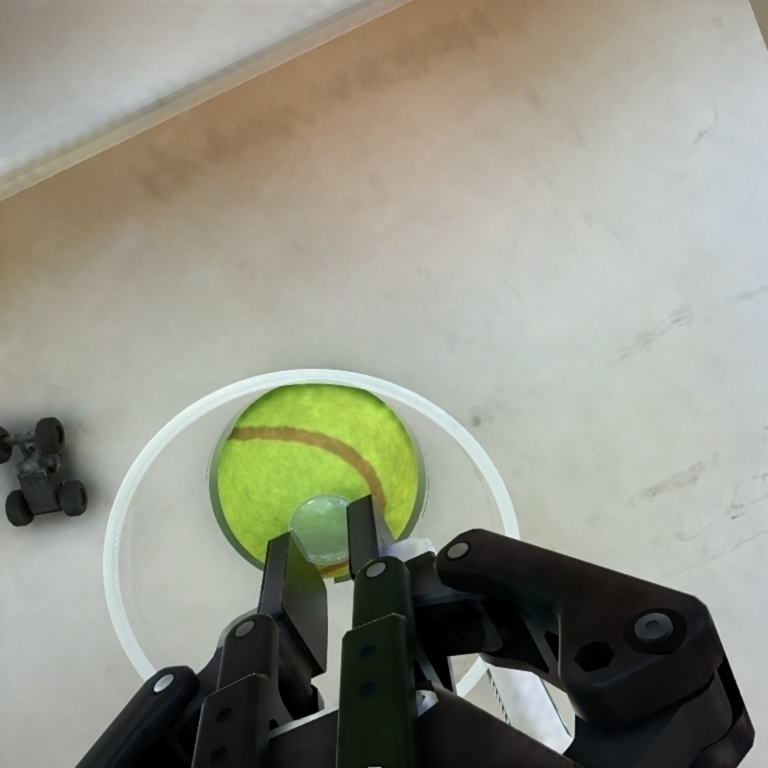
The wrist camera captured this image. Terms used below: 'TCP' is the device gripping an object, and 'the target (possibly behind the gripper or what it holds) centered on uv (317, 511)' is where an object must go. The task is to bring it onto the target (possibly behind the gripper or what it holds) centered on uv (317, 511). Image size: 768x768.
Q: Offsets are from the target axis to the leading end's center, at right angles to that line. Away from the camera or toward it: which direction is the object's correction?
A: Toward the camera.
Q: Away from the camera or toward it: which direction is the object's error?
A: Away from the camera.
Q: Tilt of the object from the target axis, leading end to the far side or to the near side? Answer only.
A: near side
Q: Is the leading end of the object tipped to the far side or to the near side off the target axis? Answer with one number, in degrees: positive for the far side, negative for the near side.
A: -5.9
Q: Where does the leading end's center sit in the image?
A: (326, 524)
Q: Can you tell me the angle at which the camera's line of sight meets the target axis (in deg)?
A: 20.4 degrees
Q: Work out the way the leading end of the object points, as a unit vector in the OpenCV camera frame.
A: [-0.07, -0.28, 0.96]
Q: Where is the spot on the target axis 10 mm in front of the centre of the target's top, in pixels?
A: (317, 524)
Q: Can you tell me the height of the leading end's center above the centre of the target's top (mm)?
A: 5.7 mm
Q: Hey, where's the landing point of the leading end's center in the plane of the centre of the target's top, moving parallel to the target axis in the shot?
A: (326, 517)
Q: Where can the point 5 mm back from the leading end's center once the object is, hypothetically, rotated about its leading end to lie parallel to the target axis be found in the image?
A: (326, 531)
